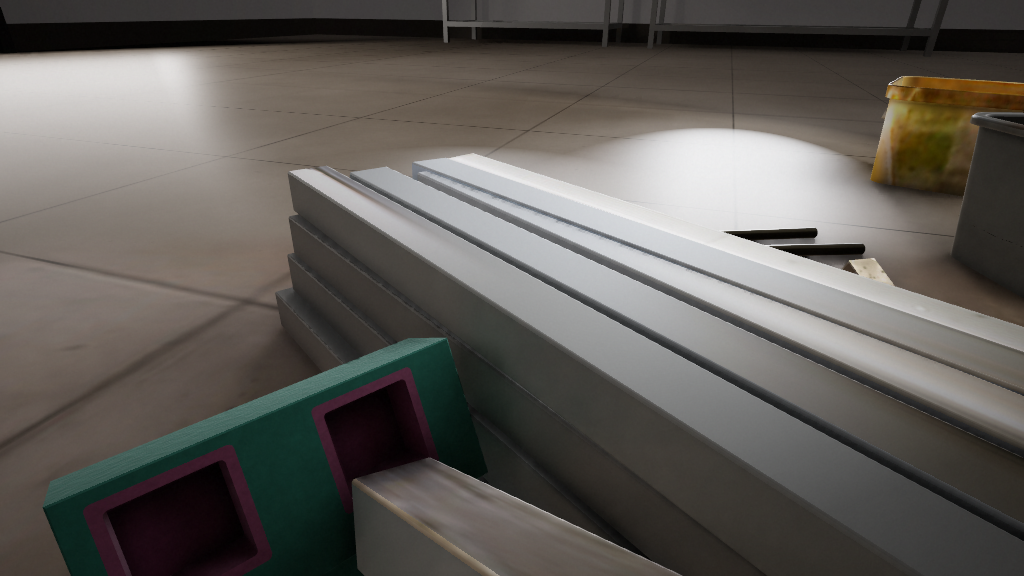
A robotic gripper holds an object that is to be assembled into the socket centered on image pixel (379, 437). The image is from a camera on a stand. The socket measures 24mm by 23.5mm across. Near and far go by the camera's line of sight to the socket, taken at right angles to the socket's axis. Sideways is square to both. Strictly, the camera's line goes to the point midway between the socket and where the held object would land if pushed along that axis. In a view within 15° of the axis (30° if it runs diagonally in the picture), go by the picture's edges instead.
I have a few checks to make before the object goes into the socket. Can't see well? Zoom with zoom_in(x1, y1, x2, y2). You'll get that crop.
zoom_in(210, 226, 560, 576)
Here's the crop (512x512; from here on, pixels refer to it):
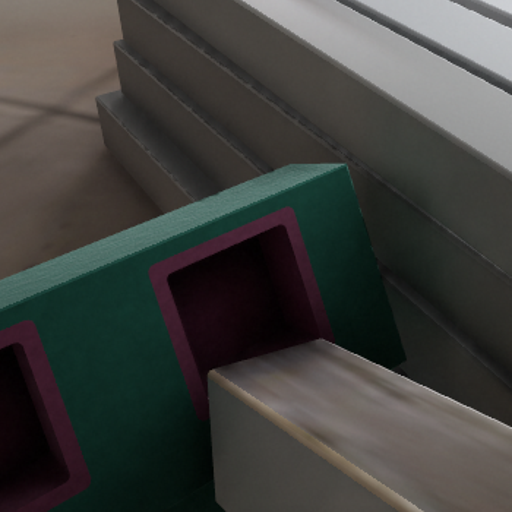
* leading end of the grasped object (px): (272, 417)
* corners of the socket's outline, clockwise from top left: (165, 275), (284, 222), (321, 339), (208, 402)
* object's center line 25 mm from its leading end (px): (347, 469)
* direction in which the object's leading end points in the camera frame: [-0.61, 0.01, 0.79]
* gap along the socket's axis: 7.7 mm
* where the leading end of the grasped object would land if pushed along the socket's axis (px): (254, 407)
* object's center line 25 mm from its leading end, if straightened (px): (345, 459)

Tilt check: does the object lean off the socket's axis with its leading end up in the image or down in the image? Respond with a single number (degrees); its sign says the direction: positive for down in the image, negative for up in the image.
-3

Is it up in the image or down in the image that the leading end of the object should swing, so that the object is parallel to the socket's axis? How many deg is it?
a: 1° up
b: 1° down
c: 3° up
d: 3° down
d

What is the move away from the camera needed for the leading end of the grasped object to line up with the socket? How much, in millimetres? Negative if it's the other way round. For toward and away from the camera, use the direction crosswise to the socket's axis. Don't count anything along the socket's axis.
-9.9

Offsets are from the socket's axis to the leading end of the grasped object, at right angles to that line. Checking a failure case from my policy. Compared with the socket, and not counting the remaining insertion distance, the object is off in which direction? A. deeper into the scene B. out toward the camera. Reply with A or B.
A

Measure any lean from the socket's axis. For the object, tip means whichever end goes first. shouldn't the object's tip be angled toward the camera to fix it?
no

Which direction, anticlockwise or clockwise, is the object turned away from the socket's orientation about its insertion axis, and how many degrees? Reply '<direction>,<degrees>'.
clockwise,13

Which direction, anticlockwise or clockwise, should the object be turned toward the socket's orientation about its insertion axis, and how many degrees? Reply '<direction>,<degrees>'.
anticlockwise,13
